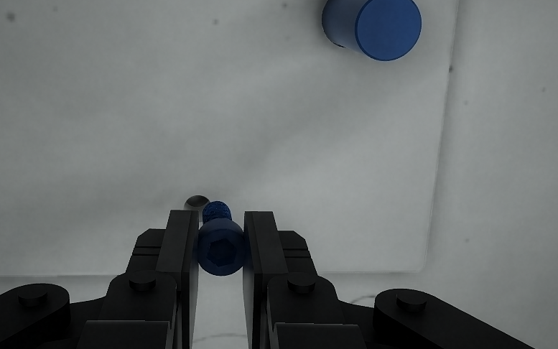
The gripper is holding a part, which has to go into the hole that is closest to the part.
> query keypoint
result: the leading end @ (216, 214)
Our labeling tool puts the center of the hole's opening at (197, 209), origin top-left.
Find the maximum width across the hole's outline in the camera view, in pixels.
28 px

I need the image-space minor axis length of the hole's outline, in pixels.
26 px

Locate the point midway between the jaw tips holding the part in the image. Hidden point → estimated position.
(221, 258)

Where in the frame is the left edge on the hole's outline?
(183, 210)

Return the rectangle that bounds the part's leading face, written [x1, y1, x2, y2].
[202, 200, 230, 227]

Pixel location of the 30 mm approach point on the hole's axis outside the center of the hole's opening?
(200, 247)

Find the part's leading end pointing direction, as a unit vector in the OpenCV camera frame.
[-0.05, -0.30, 0.95]

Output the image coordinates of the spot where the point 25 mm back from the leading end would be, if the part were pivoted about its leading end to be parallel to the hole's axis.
(221, 250)

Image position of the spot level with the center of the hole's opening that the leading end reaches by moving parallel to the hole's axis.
(213, 193)

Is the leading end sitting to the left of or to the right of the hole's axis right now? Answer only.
Right

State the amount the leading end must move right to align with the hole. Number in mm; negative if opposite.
-5.4

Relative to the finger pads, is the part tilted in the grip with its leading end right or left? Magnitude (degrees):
Left, 3°

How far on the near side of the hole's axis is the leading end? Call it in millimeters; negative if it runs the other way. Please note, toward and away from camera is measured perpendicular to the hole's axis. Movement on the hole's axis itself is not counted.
4.6

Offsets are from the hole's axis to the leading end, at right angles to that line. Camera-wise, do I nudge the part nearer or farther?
farther
